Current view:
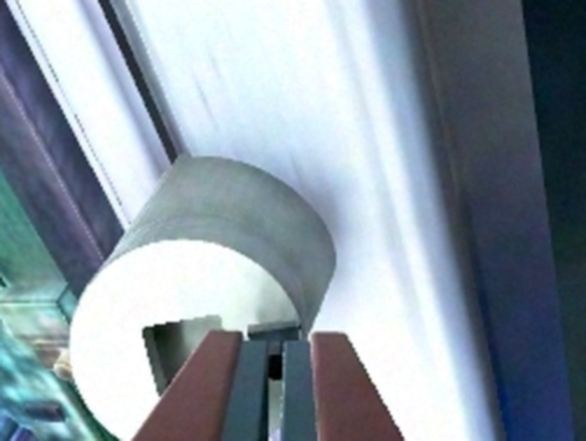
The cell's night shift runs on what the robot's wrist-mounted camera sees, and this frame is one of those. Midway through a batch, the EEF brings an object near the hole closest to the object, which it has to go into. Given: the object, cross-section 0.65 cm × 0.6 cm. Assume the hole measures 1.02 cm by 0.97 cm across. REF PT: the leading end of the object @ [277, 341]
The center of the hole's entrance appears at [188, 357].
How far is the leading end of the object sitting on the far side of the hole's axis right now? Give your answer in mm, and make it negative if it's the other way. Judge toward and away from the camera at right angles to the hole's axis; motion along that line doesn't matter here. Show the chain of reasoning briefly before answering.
Leading end at [277, 341], hole at [188, 357]
Gap along the axis ≈ 1.1 mm
Pushed straight in, it lands at [278, 338]
Its miss has a component of 35.3 px closer to the camera
Scale that way ≈ 7.51 px/mm
Offset = 35.3 / 7.51 = 4.7 mm
=> -4.7
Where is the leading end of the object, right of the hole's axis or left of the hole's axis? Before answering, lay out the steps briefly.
Leading end at [277, 341], hole at [188, 357]
Gap along the axis ≈ 1.1 mm
Pushed straight in, it lands at [278, 338]
Its miss has a component of 84.3 px right
Scale that way ≈ 7.96 px/mm
Offset = 84.3 / 7.96 = 10.6 mm
=> right
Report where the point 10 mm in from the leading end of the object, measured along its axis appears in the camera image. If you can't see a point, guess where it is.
[276, 365]
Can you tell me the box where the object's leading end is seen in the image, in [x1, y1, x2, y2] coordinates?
[248, 316, 307, 365]
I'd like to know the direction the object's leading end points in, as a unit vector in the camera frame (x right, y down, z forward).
[-0.01, -0.36, 0.93]
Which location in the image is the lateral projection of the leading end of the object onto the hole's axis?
[187, 359]
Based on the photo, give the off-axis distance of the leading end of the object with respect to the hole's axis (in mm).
11.6
